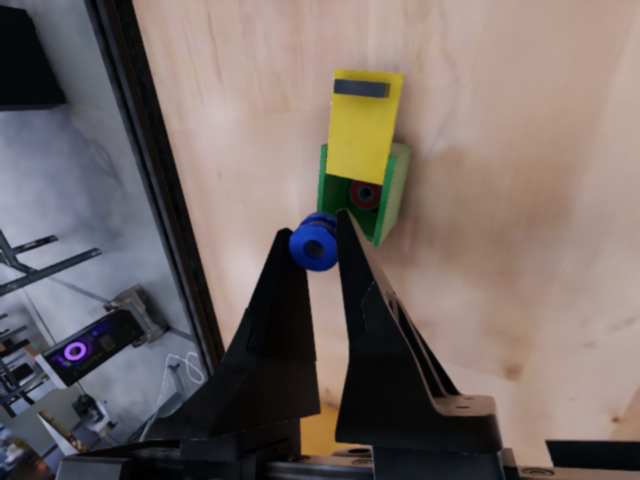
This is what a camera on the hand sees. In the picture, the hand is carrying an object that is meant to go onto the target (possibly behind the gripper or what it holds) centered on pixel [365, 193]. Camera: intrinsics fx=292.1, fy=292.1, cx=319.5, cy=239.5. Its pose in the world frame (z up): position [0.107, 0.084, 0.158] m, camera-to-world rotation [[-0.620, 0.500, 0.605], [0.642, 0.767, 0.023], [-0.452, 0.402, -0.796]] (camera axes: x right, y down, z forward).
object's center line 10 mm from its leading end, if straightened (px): (312, 243)
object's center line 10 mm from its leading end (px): (316, 244)
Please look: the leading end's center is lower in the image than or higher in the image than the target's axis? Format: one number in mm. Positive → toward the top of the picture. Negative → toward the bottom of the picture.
-5.4
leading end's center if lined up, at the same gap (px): (330, 223)
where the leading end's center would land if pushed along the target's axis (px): (359, 202)
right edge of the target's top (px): (383, 196)
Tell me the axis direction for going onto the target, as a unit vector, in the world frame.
[0.00, 0.00, -1.00]
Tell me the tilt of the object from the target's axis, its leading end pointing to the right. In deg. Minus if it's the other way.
-11
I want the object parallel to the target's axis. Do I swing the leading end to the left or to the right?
right
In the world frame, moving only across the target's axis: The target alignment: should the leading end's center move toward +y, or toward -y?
-y
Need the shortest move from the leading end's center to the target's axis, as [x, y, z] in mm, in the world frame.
[-6.0, -1.5, 0.0]
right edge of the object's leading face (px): (347, 236)
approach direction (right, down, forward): [0.45, -0.40, 0.80]
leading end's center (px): (323, 233)
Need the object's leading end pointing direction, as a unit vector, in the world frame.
[0.12, -0.15, -0.98]
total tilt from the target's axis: 11°
